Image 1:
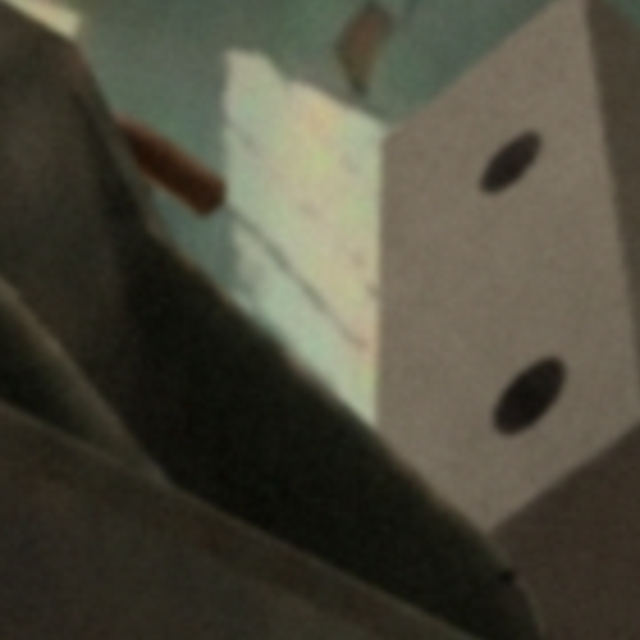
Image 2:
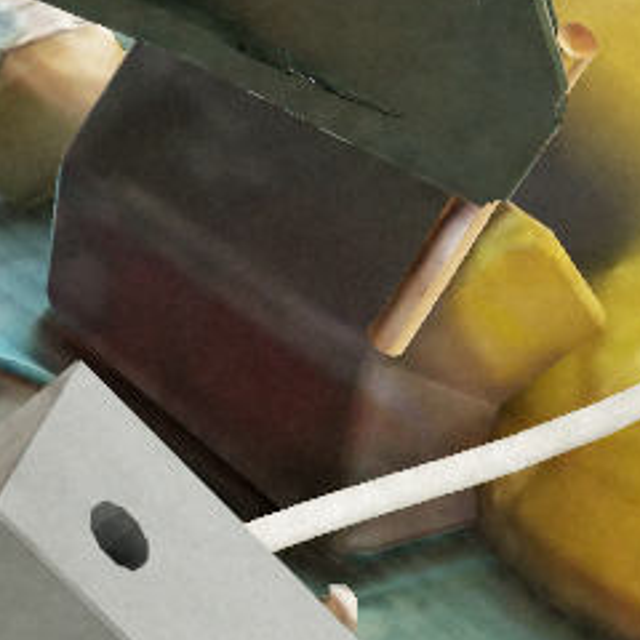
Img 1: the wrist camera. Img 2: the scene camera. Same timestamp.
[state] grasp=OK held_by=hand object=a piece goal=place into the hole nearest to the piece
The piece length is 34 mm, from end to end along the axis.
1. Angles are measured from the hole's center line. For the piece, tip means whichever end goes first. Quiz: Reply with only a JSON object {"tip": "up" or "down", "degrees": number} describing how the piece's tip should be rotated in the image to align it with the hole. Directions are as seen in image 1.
{"tip": "down", "degrees": 10}
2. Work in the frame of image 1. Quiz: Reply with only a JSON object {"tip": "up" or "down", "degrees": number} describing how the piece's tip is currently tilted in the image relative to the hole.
{"tip": "up", "degrees": 10}
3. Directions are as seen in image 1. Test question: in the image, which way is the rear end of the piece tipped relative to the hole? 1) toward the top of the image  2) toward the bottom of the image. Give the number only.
2
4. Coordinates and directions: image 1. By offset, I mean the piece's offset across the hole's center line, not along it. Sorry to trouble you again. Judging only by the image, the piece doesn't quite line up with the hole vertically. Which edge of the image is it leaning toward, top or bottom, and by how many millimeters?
Bottom, 4.8 mm
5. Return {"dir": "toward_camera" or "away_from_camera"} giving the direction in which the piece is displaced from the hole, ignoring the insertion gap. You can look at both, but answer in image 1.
{"dir": "away_from_camera"}
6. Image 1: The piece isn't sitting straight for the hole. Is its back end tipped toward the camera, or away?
Toward
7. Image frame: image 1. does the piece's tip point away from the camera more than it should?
yes
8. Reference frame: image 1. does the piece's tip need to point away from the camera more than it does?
no
